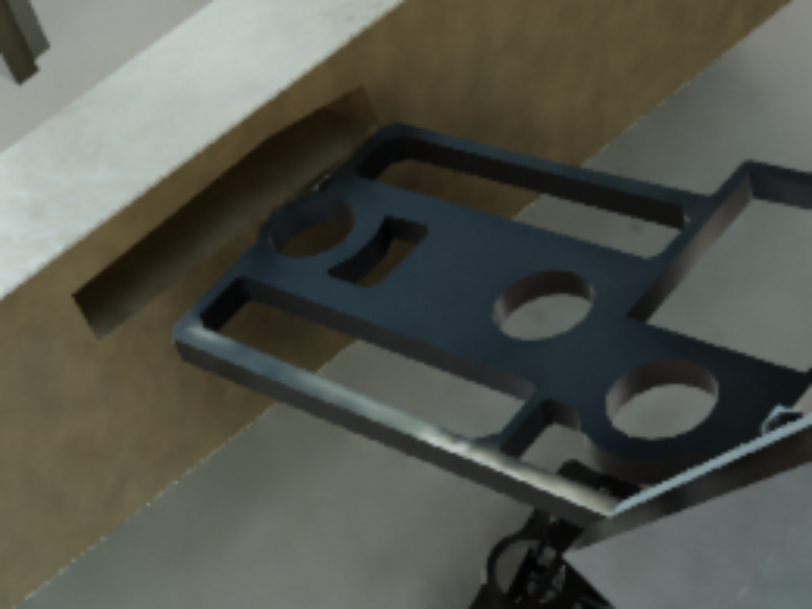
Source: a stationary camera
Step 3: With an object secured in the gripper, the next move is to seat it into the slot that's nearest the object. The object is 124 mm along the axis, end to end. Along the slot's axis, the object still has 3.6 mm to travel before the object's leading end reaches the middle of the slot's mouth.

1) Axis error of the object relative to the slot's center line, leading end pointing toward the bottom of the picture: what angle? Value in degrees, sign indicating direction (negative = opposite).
5
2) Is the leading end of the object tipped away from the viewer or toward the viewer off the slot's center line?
toward
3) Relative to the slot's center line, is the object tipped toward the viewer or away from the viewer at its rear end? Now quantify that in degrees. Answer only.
away, 12°
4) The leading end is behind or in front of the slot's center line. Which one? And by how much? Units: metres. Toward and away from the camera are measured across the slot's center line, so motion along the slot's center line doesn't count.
behind, 0.004 m
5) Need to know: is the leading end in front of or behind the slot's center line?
behind
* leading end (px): (270, 230)
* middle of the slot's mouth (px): (228, 204)
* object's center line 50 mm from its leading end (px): (657, 356)
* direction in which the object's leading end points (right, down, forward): [-0.66, -0.35, 0.66]
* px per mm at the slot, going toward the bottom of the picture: 9.1
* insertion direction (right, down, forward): [-0.48, -0.40, 0.78]
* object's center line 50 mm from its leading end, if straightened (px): (576, 374)
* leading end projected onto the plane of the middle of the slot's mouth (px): (253, 222)
